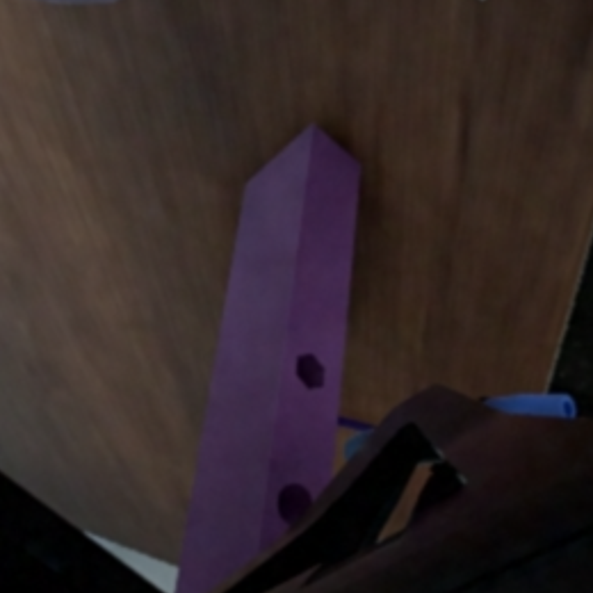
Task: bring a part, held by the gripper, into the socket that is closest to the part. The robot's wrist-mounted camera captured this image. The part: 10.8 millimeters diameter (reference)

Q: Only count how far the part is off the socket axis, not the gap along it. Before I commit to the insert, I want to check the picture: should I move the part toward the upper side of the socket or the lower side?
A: Move it toward the lower side in the picture.
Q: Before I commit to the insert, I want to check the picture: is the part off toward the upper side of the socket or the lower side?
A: It's off toward the upper side in the picture.
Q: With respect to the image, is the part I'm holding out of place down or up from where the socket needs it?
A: up
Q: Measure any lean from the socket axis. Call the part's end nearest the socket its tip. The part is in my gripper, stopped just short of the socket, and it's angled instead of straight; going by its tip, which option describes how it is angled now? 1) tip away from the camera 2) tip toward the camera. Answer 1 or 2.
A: 1
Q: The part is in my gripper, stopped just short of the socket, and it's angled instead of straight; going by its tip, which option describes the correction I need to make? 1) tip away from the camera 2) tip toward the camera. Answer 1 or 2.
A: 2
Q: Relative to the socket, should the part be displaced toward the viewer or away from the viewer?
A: Away from the viewer
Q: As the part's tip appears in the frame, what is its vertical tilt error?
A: Tip tilted up
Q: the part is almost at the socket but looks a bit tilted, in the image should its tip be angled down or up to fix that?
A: its tip should be angled down.
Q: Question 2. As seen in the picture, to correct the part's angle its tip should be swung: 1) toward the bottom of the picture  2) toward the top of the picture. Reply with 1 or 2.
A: 1
